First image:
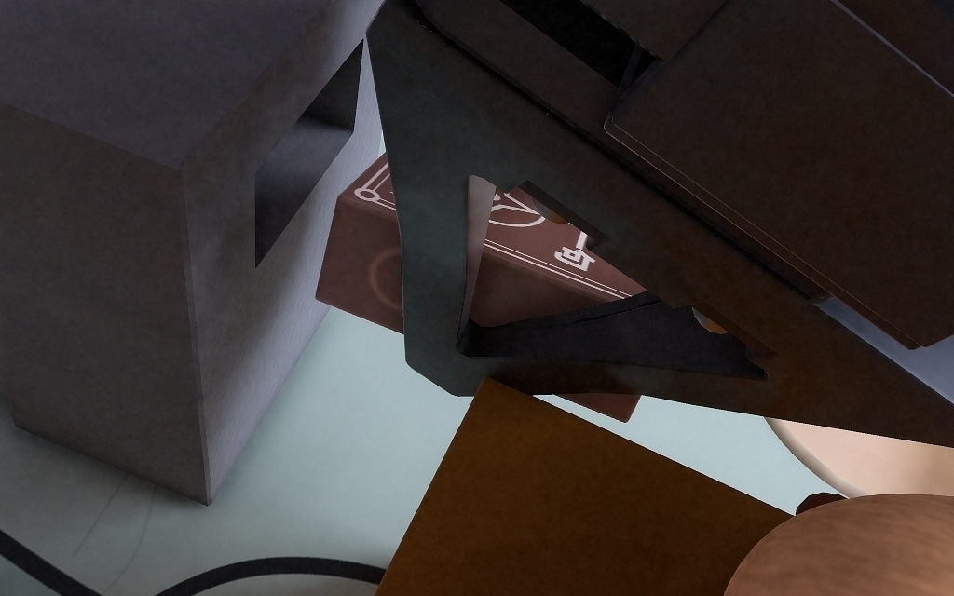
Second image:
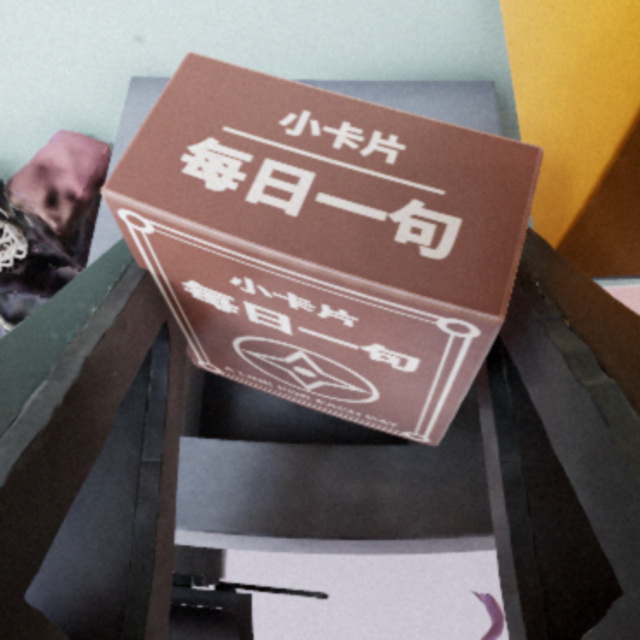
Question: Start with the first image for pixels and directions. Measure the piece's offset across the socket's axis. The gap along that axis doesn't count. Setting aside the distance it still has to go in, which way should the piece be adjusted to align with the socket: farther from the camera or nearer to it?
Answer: Farther

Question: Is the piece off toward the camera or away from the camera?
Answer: toward the camera

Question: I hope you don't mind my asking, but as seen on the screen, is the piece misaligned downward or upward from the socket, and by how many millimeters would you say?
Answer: Downward, 5.4 mm
